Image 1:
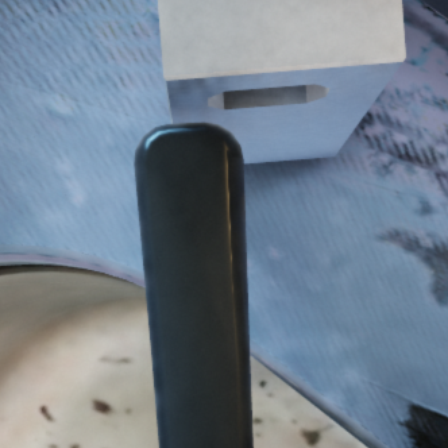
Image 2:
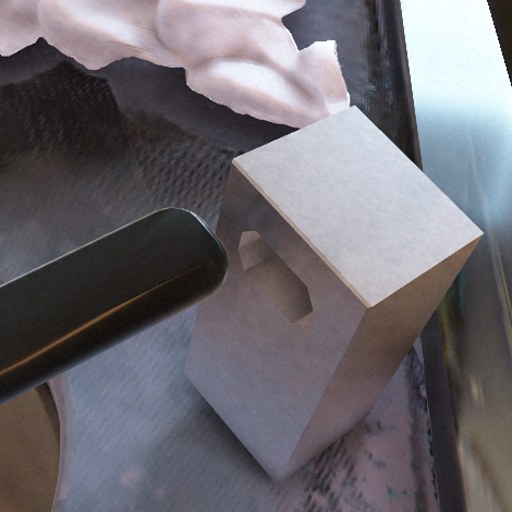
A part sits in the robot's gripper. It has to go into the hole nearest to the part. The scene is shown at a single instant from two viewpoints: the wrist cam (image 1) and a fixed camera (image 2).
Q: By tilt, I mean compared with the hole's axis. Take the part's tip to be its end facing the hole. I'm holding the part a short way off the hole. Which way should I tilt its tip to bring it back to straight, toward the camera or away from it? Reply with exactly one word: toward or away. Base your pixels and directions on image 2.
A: away
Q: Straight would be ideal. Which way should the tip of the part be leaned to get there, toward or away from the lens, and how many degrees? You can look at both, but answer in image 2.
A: Away from the lens, 2°
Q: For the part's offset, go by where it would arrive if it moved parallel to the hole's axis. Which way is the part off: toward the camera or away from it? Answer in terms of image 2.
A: Away from the camera, 7 mm.
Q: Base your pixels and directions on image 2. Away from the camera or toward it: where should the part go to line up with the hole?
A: Toward it
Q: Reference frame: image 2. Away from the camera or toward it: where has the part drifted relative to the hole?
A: Away from it
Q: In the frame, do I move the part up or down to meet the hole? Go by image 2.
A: down
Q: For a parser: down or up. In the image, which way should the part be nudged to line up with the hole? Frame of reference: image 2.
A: down
